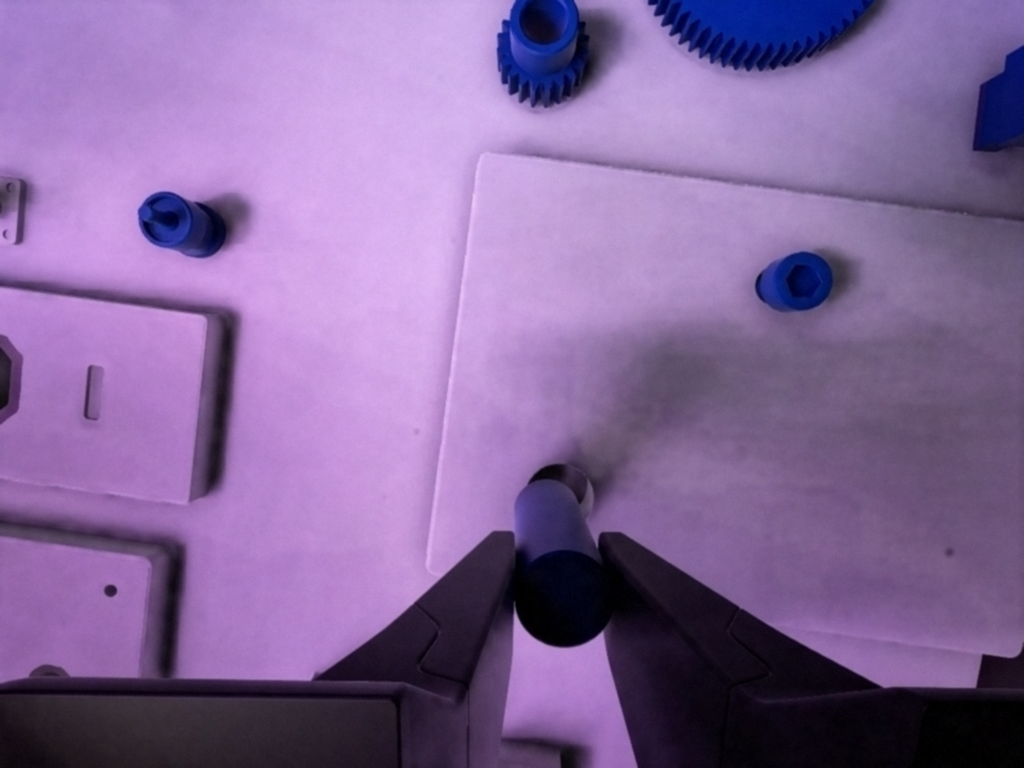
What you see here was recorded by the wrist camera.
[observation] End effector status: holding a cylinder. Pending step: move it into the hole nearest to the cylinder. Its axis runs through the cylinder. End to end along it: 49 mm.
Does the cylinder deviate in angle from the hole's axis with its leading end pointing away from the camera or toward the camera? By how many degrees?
0°
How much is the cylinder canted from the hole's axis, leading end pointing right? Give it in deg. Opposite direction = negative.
-1
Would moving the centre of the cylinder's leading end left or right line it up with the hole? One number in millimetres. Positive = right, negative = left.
3.7
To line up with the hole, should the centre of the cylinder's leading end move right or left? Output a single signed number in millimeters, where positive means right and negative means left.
3.7
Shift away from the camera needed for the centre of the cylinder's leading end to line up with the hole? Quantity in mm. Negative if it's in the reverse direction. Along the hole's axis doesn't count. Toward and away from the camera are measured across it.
-1.7
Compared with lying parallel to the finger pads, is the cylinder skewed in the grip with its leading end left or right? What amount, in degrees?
0°
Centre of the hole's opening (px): [559, 497]
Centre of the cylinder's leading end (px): [546, 510]
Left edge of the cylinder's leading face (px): [514, 516]
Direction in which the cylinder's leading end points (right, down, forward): [0.00, -0.06, 1.00]
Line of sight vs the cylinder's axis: 16°
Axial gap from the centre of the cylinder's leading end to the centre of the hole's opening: 3.7 mm
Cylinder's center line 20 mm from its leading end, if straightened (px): [549, 538]
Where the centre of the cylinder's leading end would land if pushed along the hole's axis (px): [545, 506]
